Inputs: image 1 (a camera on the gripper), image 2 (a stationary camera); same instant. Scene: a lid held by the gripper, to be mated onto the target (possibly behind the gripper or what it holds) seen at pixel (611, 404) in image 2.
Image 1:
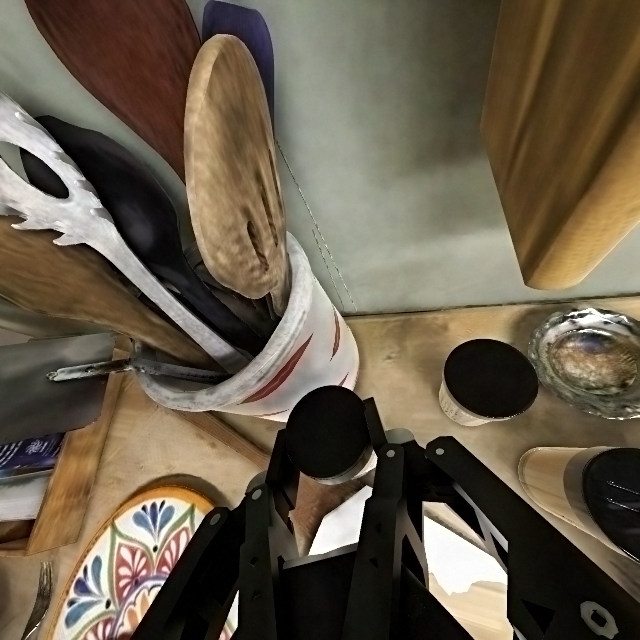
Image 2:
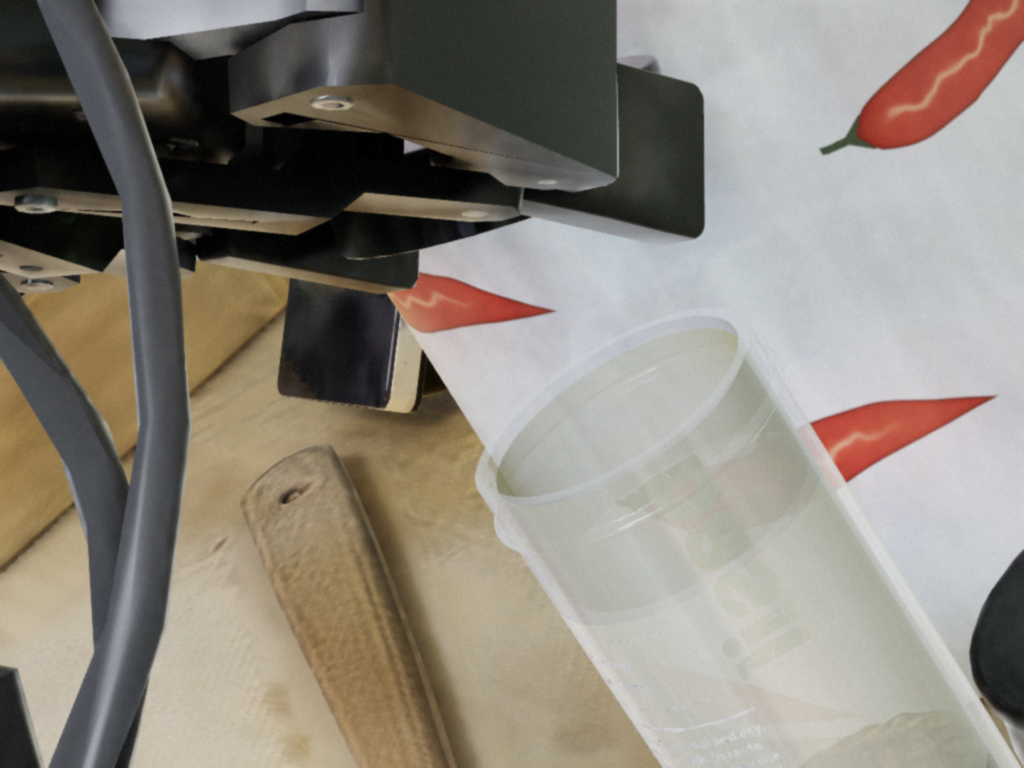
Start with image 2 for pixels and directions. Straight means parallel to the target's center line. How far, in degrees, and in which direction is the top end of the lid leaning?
14° to the right

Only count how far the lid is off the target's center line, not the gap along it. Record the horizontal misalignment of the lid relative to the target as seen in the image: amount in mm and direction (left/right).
4 mm right

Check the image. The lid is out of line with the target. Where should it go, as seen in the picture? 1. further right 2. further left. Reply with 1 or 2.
2

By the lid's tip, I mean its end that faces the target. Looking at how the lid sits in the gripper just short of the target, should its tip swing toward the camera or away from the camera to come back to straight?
Its tip should swing 10° away from the camera.

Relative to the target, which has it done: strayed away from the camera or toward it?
toward

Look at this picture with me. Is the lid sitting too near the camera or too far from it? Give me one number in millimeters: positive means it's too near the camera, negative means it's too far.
+2 mm
